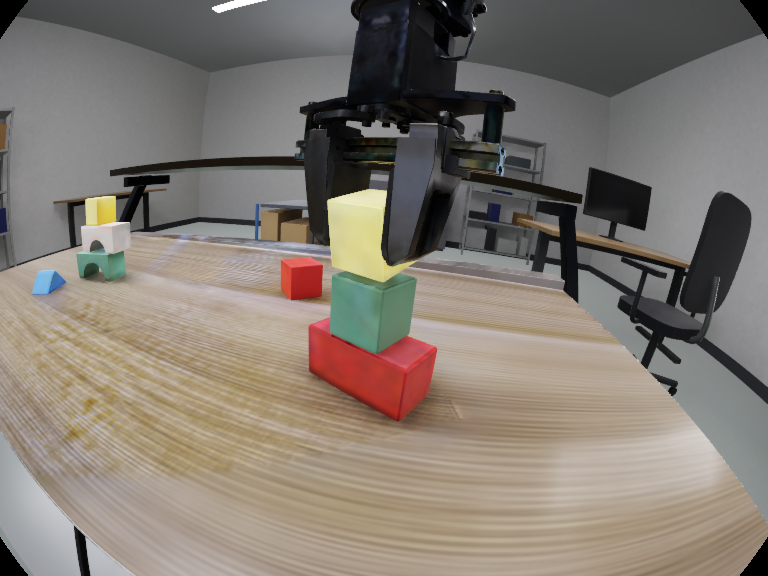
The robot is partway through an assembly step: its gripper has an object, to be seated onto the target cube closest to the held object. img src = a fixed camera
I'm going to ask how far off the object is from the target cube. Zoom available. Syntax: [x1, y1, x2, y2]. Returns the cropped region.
[260, 160, 440, 340]
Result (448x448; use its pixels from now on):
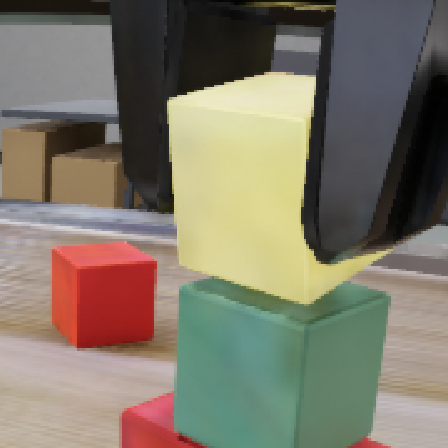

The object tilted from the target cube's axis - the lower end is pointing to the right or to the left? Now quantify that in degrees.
6° right

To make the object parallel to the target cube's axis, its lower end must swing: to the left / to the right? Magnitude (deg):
6° left

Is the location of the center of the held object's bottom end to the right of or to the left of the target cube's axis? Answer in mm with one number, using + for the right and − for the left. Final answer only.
-0.3

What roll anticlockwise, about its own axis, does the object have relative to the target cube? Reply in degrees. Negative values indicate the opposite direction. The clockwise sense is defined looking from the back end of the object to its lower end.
0

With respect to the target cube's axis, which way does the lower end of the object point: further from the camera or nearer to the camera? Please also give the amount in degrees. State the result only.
10° further

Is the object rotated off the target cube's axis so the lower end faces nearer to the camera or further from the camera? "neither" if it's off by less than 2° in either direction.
Further

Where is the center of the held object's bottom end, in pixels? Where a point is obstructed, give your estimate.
(289, 257)

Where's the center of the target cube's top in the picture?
(287, 287)

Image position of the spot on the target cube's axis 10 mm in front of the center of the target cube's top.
(292, 235)

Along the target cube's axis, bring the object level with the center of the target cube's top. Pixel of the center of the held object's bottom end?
(286, 288)
